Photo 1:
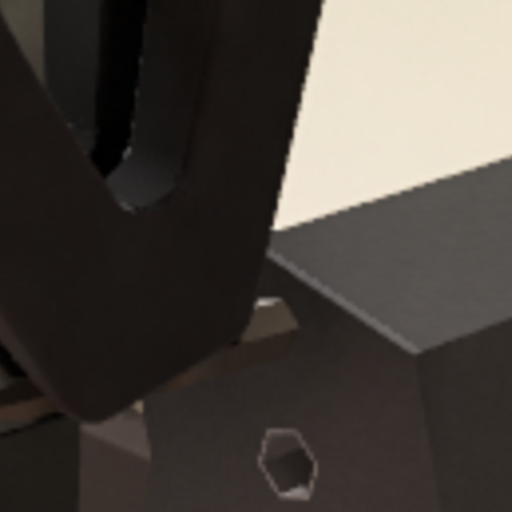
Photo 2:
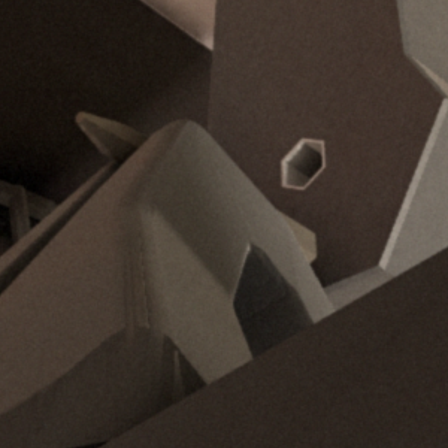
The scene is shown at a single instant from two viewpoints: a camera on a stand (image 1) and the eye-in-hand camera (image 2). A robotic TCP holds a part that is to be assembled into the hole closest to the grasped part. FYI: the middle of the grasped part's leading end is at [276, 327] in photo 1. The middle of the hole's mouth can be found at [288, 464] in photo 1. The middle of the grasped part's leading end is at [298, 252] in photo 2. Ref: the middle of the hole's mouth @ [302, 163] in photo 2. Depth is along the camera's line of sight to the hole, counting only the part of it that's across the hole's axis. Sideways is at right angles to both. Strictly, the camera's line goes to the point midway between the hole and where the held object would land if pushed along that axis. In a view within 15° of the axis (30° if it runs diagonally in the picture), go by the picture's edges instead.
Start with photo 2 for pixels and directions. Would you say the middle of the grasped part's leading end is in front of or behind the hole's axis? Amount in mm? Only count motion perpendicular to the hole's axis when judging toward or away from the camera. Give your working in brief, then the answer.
Photo 2: leading end at [298, 252], hole at [302, 163]
Photo 1: leading end at [276, 327], hole at [288, 464]
Let g be the gap along the axis, d the offset away from photo 2's camera, and s the offset downward in photo 2
s ≈ 7.0 mm
In photo 2 it looks -3.9 mm out along the axis: 0.76 g + 0.66 d - 0.02 s = -3.9
In photo 1 it looks -9.1 mm across the axis (down is positive): 1.0 d + 0.02 s = -9.1
Solving: g = 3.1 mm, d = -9.2 mm
Answer: in front, 9.2 mm
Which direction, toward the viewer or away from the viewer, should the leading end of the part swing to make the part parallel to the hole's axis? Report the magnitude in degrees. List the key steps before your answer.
If it were straight, the part would be seen about 48° from end-on
It's seen about 45° from end-on
Its rear end leans 48 - 45 = 3° toward the viewer, so its leading end points away from the viewer
Answer: toward, 3°
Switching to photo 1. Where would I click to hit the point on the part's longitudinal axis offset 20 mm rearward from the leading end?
[58, 387]
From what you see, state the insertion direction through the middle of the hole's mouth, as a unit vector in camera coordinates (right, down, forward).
[0.58, -0.24, 0.78]
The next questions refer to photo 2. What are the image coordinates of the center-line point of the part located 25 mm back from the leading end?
[105, 133]
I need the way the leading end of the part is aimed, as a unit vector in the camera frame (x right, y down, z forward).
[0.60, 0.42, 0.68]
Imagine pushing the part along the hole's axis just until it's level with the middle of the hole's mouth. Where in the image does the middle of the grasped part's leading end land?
[319, 265]
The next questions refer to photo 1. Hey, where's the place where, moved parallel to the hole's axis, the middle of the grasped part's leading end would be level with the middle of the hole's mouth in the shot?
[306, 316]
